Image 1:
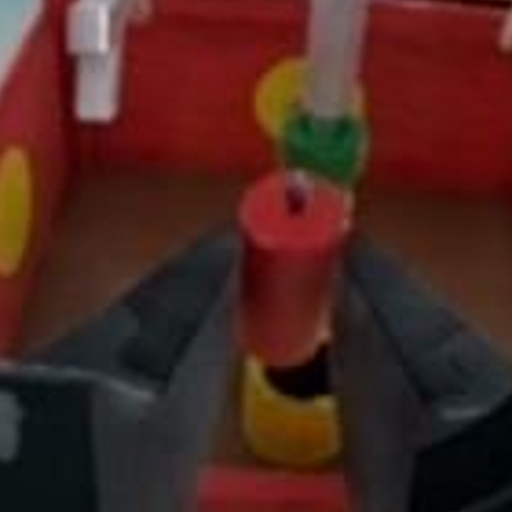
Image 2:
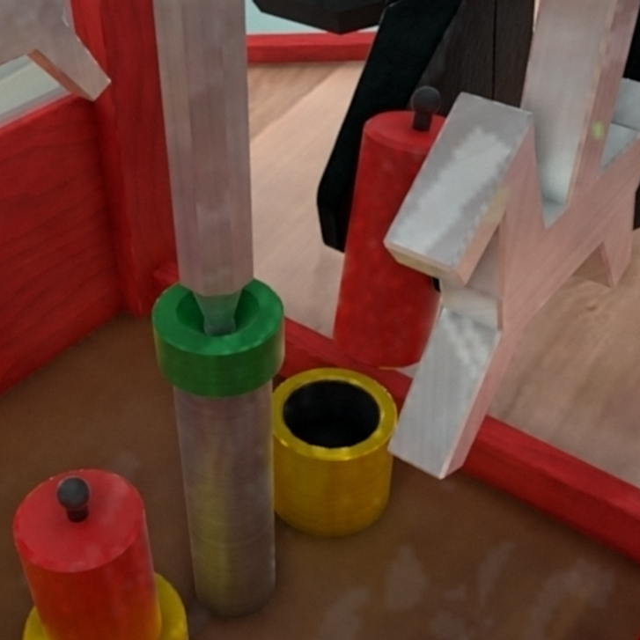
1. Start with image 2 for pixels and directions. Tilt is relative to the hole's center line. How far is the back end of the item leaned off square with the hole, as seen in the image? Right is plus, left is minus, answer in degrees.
5°

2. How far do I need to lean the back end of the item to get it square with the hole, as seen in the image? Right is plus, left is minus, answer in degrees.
-5°

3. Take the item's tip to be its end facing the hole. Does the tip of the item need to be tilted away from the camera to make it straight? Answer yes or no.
yes

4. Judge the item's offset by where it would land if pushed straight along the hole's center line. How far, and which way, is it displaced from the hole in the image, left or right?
6.5 mm right

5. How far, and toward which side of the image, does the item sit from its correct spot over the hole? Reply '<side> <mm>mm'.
right 6.5mm

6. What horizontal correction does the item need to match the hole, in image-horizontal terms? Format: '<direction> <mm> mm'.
left 6.5 mm
